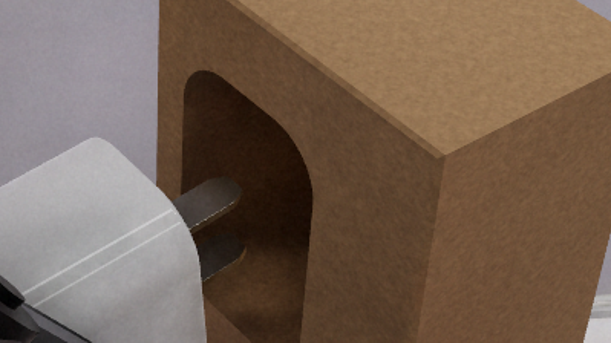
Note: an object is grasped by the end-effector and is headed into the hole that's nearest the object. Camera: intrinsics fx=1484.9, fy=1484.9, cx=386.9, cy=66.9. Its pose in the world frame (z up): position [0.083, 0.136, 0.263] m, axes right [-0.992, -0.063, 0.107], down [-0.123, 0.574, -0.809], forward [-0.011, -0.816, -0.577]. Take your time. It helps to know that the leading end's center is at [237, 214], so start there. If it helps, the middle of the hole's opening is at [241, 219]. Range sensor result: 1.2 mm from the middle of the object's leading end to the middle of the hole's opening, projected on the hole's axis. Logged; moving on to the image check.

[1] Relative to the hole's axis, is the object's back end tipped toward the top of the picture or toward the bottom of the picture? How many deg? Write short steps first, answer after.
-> Leading end at [237, 214]
30 mm back along its center line: [69, 317]
If it were straight, that would be at [66, 296]
The difference has a component of 20.0 px toward the bottom of the picture
At about 7.13 px/mm, that's 20.0 / 7.13 = 2.8 mm
Its back end leans asin(2.8 / 30) = 5° that way, so its leading end points toward the top of the picture
Answer: 5 degrees down
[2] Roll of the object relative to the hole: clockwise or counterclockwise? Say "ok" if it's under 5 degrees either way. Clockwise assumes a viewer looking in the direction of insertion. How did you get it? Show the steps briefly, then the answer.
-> Across its leading end, its midline runs from [227, 204] to [248, 224]
Matched to the hole, that would run from [227, 204] to [248, 223]
So it's rolled about 2° clockwise
Answer: ok
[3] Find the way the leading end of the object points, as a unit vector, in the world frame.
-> [-0.69, -0.71, 0.14]
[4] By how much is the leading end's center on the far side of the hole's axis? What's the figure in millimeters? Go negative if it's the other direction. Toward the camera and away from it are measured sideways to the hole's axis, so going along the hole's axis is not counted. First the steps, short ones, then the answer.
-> Leading end at [237, 214], hole at [241, 219]
Gap along the axis ≈ 1.2 mm
Pushed straight in, it lands at [244, 211]
Its miss has a component of 6.0 px to the near side
Scale that way ≈ 3.19 px/mm
Offset = 6.0 / 3.19 = 1.9 mm
Answer: -1.9
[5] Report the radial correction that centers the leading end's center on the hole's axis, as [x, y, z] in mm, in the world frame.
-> [0.4, -0.3, -2.1]
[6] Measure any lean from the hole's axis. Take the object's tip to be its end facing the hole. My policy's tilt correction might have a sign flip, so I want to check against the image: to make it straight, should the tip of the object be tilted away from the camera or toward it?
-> The tip should be tilted away from the camera.
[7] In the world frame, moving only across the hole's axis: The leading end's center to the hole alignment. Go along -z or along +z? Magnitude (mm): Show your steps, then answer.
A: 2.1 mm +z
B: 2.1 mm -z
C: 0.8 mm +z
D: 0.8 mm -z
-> Move toward the bottom of the picture ≈ 1.0 mm, along [-0.54, 0.53, -0.65]
Move to the far side ≈ 1.9 mm, along [0.47, -0.46, -0.76]
z: 1.0 × -0.65 + 1.9 × -0.76 = -2.1 mm
Answer: B
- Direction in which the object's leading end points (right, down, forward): [0.74, -0.43, 0.51]
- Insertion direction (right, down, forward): [0.74, -0.32, 0.59]
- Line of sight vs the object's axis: 67 degrees
